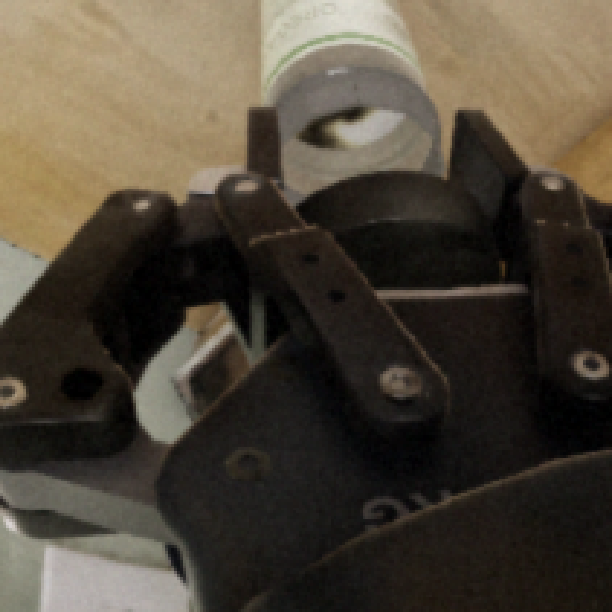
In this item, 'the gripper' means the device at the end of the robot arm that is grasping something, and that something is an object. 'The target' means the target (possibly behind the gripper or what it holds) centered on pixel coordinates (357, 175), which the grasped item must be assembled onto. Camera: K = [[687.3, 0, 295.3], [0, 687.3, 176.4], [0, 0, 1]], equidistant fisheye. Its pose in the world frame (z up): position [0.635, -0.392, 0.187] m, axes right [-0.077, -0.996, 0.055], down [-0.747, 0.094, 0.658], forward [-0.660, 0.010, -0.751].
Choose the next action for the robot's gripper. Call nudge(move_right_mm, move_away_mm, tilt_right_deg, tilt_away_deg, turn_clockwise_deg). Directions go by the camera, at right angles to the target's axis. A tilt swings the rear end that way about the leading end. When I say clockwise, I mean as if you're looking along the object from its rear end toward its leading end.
nudge(-2.2, -4.7, 0, -2, 0)
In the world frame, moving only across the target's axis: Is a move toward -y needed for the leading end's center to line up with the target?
No
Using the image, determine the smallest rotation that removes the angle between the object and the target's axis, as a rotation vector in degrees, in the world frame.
[0, 2, 0]
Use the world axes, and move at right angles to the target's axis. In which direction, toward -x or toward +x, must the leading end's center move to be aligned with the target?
+x
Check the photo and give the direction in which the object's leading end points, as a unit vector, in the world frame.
[0.03, 0.00, -1.00]
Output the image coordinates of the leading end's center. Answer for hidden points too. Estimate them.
x=381, y=251
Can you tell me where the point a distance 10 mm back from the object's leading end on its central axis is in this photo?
x=388, y=286
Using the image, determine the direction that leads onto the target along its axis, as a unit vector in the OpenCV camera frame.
[-0.05, -0.66, 0.75]
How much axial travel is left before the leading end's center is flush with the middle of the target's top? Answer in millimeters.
22 mm
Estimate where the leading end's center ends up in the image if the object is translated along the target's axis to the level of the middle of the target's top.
x=369, y=188
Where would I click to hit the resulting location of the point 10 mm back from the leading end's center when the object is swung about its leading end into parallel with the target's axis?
x=387, y=285
